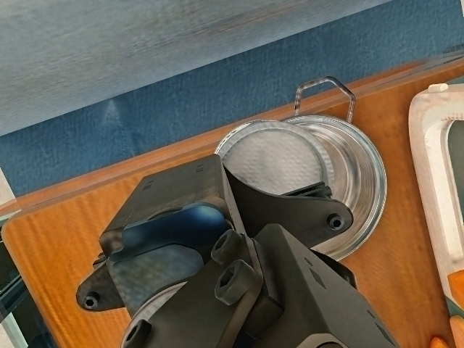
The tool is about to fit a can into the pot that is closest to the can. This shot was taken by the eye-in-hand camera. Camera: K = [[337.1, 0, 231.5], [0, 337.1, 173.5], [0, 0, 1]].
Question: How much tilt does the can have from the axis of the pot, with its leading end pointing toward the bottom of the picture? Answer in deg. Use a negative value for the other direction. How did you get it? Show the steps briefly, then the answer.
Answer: Leading end at [263, 172]
30 mm back along its center line: [271, 184]
If it were straight, that would be at [272, 184]
The difference has a component of 0.3 px toward the top of the picture
At about 1.86 px/mm, that's 0.3 / 1.86 = 0.2 mm
Its tail end leans asin(0.2 / 30) = 0° that way
Answer: 0
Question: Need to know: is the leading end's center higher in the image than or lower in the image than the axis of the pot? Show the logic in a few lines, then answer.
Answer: Leading end at [263, 172], pot at [309, 195]
Gap along the axis ≈ 2.9 mm
Pushed straight in, it lands at [262, 171]
Its miss has a component of 23.8 px toward the top of the picture
Scale that way ≈ 1.55 px/mm
Offset = 23.8 / 1.55 = 15.4 mm
Answer: Higher
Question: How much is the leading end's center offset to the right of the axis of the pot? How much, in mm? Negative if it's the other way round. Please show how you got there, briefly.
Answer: Leading end at [263, 172], pot at [309, 195]
Gap along the axis ≈ 2.9 mm
Pushed straight in, it lands at [262, 171]
Its miss has a component of 48.0 px to the left
Scale that way ≈ 1.58 px/mm
Offset = 48.0 / 1.58 = 30.4 mm
Answer: -30.4
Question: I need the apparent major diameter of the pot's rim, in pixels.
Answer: 156
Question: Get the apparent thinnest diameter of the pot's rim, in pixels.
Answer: 144
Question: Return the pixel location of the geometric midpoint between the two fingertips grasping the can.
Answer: [214, 199]
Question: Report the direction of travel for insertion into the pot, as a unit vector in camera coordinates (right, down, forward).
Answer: [-0.06, -0.20, 0.98]
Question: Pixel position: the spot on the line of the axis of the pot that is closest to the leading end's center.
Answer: [311, 196]
